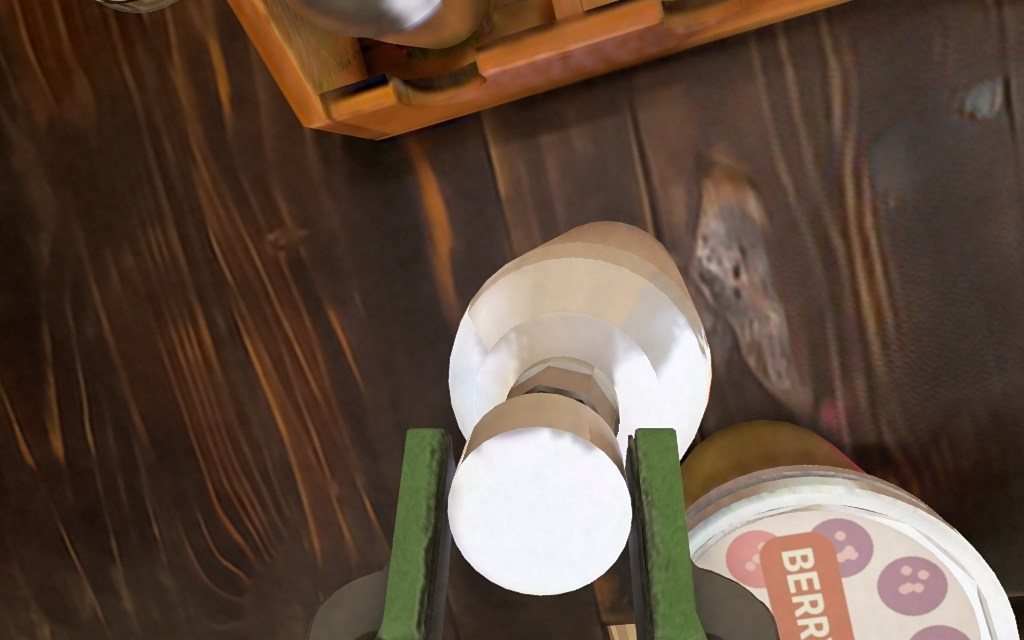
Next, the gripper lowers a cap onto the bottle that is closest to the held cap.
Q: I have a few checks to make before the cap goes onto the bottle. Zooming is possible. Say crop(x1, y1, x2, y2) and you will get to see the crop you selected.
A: crop(420, 340, 680, 600)
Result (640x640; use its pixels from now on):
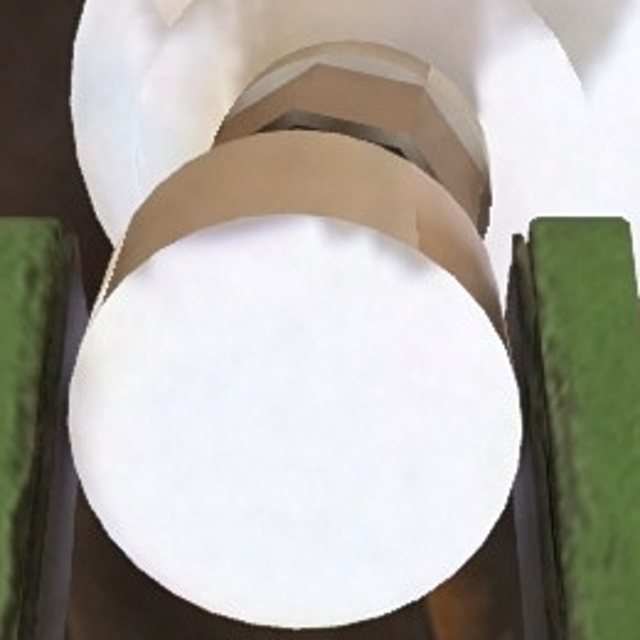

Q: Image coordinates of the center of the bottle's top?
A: [323, 254]

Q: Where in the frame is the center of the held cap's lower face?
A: [301, 318]

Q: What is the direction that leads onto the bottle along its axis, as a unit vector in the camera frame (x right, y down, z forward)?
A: [0.18, -0.18, 0.97]

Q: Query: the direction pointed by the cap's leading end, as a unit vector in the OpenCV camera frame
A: [0.08, -0.22, 0.97]

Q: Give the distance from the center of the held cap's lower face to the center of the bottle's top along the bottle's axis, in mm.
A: 13.5 mm

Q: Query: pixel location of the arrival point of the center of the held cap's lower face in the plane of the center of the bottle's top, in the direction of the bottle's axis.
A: [321, 261]

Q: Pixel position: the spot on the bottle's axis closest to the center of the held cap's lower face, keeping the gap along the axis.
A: [302, 311]

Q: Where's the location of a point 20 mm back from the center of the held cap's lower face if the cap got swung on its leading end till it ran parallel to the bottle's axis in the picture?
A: [261, 424]

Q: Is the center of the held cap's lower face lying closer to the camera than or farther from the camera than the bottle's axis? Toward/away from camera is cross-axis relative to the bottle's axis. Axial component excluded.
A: Farther

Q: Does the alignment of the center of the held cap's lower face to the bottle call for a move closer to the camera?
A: Yes

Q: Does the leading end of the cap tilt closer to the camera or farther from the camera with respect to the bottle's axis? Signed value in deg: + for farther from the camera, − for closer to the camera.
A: 0

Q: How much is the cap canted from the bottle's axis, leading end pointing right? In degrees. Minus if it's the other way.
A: -7

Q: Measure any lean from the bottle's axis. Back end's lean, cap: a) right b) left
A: a
